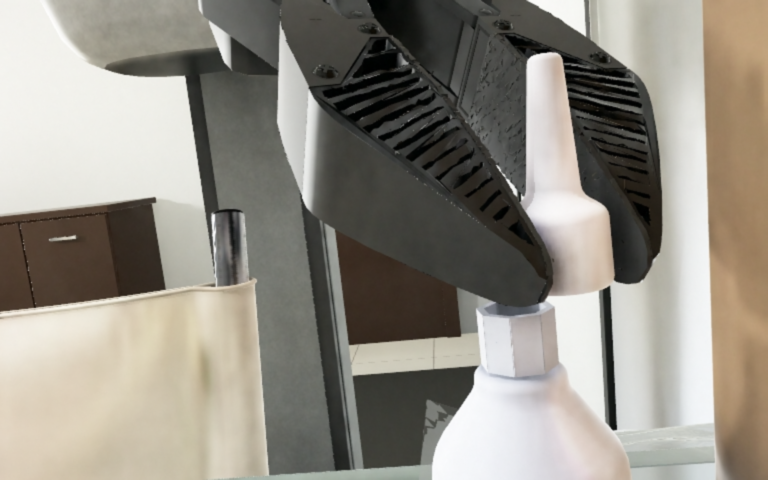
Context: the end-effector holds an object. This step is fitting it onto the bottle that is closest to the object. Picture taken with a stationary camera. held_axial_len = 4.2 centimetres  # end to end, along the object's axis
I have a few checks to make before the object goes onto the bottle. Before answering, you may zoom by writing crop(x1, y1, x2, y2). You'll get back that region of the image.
crop(328, 30, 768, 470)
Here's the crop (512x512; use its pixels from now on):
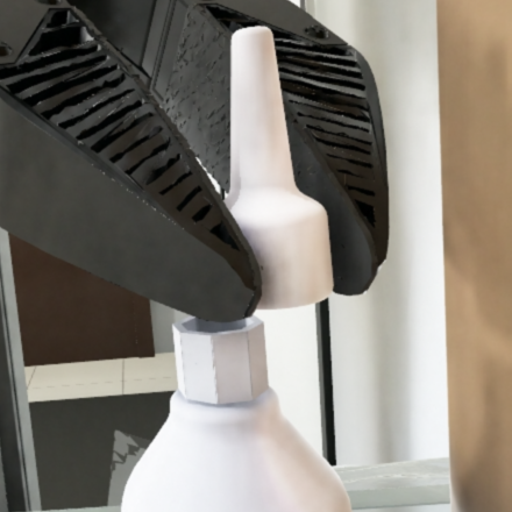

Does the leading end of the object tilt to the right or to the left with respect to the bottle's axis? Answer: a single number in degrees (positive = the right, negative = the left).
0

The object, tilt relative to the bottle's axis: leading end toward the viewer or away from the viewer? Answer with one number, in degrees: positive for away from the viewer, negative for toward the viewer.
0
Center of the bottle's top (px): (217, 323)
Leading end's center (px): (269, 296)
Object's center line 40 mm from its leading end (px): (252, 44)
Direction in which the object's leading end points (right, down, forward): [0.11, 0.98, 0.14]
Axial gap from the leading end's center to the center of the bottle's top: 3.8 mm
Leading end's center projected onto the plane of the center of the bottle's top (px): (271, 319)
